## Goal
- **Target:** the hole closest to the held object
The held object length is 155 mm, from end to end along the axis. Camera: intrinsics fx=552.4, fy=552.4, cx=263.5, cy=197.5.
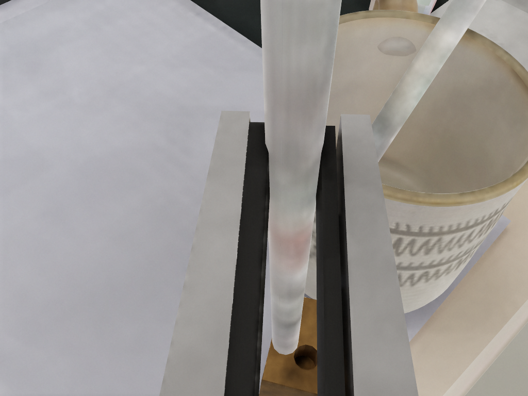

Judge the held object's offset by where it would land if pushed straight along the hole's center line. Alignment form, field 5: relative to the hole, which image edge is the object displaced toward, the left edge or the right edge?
Left edge

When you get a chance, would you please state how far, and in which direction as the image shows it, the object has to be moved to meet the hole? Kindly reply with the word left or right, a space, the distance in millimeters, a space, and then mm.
right 7.8 mm

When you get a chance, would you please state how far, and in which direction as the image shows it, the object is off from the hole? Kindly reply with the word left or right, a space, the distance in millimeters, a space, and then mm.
left 7.8 mm

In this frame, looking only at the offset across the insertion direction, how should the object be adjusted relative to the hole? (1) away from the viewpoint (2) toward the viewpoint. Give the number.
1

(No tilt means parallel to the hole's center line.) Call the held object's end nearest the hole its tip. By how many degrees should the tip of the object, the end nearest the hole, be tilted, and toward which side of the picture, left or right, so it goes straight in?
2° to the left

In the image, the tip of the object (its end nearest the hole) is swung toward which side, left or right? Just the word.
right

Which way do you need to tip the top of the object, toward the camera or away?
away
